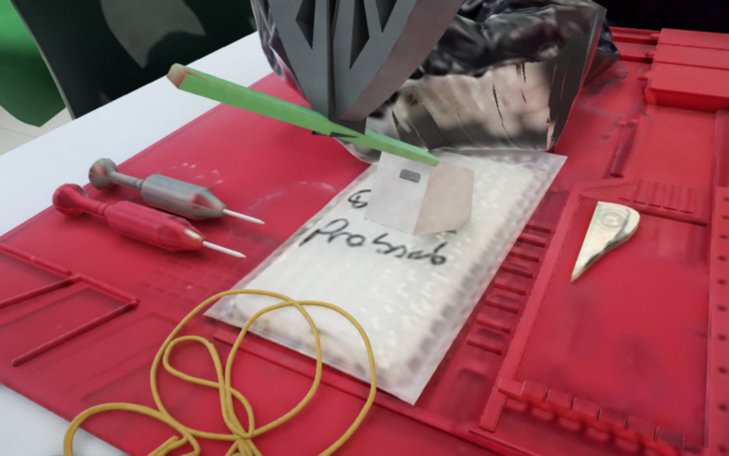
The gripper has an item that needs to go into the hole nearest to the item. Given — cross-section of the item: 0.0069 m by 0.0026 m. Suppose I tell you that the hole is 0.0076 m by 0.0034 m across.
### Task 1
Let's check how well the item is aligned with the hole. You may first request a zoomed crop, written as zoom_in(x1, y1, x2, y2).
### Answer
zoom_in(360, 90, 480, 210)
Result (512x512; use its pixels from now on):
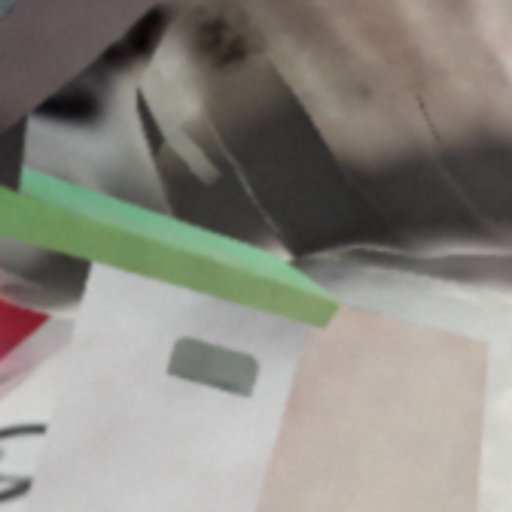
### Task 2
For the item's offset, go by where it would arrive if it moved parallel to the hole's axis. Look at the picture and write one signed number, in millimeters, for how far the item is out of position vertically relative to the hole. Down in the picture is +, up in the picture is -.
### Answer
-7.2 mm
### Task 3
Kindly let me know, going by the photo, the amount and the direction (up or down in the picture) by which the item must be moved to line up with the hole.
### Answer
Down, 7.2 mm
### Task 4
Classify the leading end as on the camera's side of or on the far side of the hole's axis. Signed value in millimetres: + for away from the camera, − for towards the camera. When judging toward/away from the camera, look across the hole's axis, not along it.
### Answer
-6.6
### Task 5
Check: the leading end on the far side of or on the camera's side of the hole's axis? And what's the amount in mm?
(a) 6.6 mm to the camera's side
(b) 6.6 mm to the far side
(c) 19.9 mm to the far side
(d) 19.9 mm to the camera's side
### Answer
a
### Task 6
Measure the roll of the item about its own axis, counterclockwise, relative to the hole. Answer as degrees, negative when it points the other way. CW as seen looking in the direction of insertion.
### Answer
-21
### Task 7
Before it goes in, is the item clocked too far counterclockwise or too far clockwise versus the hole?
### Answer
clockwise
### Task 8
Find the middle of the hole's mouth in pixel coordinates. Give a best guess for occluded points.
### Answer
(213, 366)
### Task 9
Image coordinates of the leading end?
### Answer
(304, 293)
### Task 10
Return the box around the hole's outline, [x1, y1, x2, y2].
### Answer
[168, 337, 258, 397]
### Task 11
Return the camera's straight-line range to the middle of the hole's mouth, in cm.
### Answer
19.7 cm
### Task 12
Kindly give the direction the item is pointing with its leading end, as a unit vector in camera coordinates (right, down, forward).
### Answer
[0.39, -0.02, 0.92]
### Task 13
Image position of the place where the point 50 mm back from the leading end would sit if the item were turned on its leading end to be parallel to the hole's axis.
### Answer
(58, 229)
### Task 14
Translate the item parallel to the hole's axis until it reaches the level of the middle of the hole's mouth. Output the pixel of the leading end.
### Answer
(308, 294)
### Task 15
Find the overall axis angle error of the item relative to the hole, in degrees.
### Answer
1°
